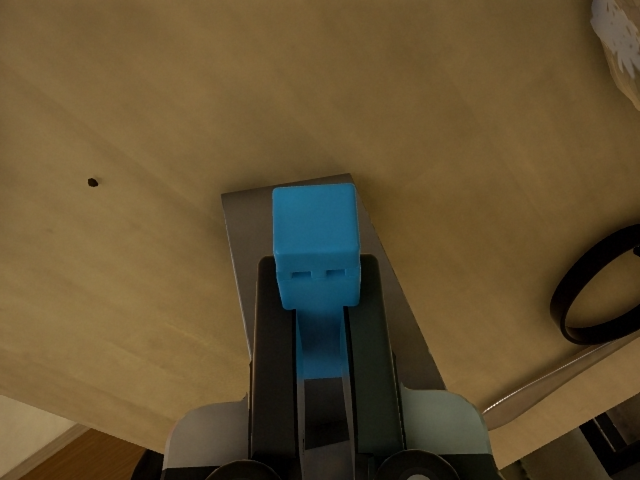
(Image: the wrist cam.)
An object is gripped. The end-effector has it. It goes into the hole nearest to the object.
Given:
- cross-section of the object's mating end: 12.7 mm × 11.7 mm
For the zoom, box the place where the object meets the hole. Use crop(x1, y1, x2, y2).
crop(150, 120, 510, 480)
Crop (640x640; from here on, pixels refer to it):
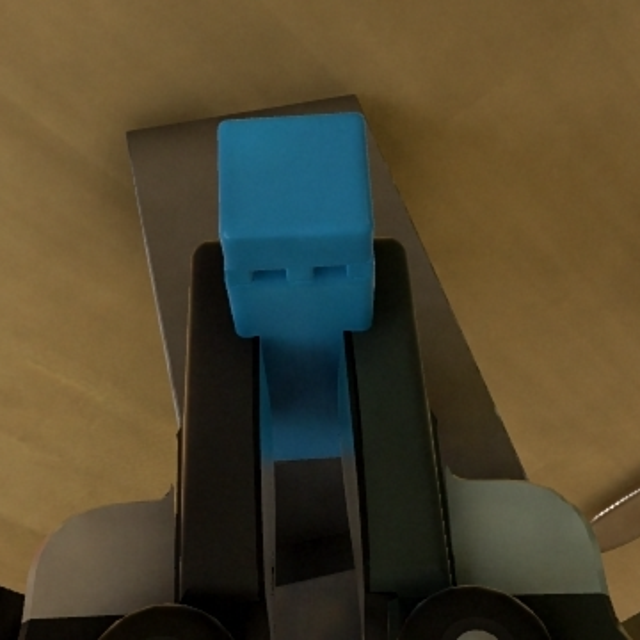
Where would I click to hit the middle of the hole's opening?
[317, 514]
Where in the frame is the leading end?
[311, 417]
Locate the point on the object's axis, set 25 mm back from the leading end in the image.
[307, 344]
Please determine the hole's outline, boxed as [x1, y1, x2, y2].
[235, 445, 404, 590]
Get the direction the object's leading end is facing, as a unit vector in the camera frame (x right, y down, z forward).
[0.02, 0.47, 0.88]
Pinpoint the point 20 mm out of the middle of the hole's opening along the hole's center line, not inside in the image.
[313, 413]
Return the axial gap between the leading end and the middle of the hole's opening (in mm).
3.3
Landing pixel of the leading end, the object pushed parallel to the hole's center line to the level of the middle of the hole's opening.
[311, 432]
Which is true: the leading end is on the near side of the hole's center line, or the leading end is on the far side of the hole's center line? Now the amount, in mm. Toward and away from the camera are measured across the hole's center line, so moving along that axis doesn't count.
11.9 mm to the far side
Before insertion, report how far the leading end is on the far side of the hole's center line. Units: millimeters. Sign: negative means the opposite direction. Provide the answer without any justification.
11.9
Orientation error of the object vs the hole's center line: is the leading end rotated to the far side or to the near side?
Far side
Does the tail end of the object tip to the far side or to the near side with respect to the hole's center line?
Near side
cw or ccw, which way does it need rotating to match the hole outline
ccw
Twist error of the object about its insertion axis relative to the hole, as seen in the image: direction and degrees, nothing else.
clockwise 10°
